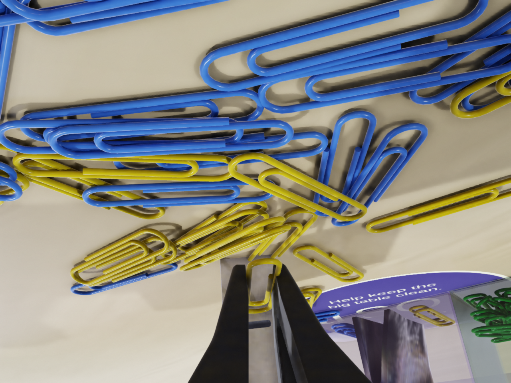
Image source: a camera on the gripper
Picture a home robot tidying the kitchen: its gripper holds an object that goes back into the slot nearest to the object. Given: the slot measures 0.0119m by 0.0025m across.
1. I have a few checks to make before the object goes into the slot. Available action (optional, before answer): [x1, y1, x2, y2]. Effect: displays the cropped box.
[210, 260, 310, 360]
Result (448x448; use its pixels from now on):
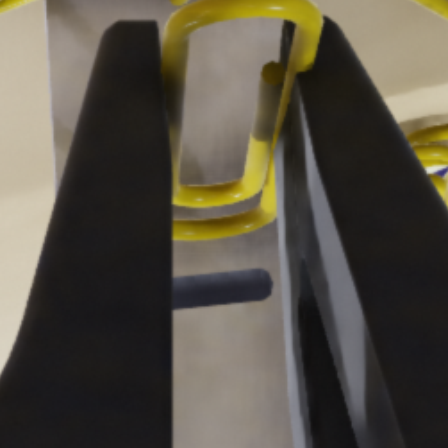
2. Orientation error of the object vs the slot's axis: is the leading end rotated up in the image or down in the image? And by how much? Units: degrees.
0°
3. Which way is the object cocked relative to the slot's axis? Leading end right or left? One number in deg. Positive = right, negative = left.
-5
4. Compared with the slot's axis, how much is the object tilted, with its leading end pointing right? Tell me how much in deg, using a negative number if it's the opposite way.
-5
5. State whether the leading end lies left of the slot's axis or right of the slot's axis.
right
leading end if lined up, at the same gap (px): [195, 287]
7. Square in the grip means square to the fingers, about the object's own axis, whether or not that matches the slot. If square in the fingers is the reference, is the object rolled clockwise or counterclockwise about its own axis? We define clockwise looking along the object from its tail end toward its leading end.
counterclockwise
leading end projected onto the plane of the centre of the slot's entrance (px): [205, 235]
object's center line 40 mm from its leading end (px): [225, 61]
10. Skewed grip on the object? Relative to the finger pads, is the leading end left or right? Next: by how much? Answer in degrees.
right, 1°
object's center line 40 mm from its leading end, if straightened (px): [170, 62]
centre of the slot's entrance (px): [196, 291]
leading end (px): [204, 231]
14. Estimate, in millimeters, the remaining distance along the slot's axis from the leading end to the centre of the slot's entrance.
Unclear when looking along the axis: probably 0 to 6 mm. A look from the side would settle it.
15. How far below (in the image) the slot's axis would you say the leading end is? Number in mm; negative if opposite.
-4.2
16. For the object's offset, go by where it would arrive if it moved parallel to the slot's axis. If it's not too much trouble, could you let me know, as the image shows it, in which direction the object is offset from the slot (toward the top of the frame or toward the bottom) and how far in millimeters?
Toward the top of the frame, 4.2 mm
